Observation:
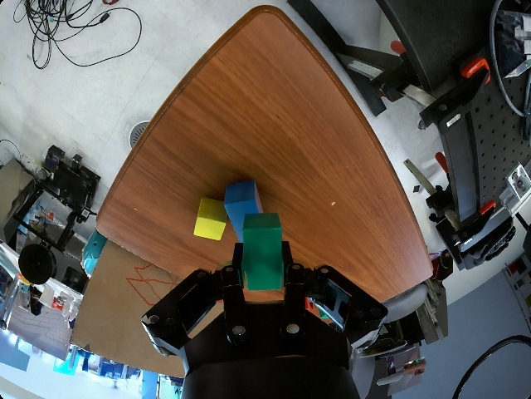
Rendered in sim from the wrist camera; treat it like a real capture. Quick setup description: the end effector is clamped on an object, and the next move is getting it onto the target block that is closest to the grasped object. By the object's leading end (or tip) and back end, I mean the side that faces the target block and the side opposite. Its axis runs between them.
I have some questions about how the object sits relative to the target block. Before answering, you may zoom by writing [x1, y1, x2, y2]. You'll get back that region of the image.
[180, 170, 300, 290]
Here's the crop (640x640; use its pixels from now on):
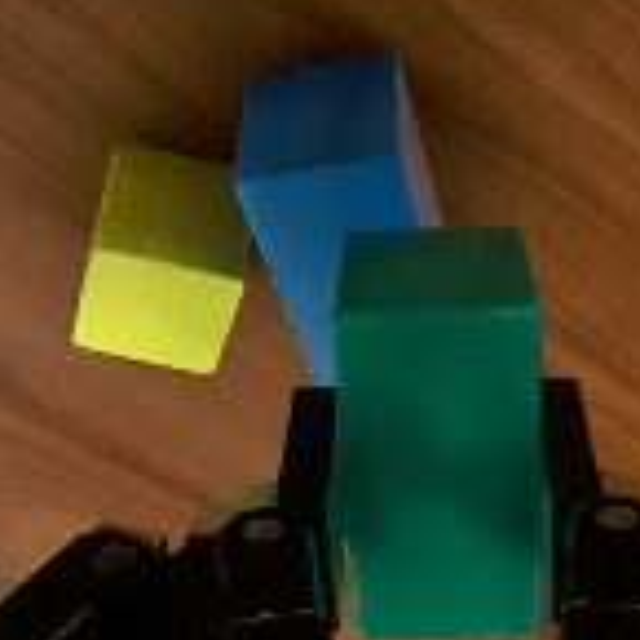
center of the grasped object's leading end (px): (437, 391)
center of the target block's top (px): (356, 289)
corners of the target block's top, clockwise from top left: (229, 181), (399, 152), (465, 379), (322, 399)
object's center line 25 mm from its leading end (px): (440, 474)
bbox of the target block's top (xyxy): [229, 152, 465, 399]
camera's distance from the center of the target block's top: 21.9 cm
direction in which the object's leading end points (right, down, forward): [-0.03, -0.32, 0.95]
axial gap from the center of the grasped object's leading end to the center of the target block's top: 23.6 mm
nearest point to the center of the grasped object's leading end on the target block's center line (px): (354, 393)
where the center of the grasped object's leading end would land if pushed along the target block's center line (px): (433, 287)
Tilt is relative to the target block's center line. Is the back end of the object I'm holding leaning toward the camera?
Yes.
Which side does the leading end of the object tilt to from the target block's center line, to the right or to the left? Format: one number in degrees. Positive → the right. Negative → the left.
1
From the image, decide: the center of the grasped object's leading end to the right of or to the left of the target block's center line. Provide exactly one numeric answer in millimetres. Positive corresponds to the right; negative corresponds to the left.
13.9
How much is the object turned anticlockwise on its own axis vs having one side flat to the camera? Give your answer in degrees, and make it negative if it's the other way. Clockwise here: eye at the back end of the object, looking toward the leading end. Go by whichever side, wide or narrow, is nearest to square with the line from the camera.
0
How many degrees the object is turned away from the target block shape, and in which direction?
10° clockwise
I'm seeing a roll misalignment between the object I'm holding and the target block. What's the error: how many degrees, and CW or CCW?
10° CW
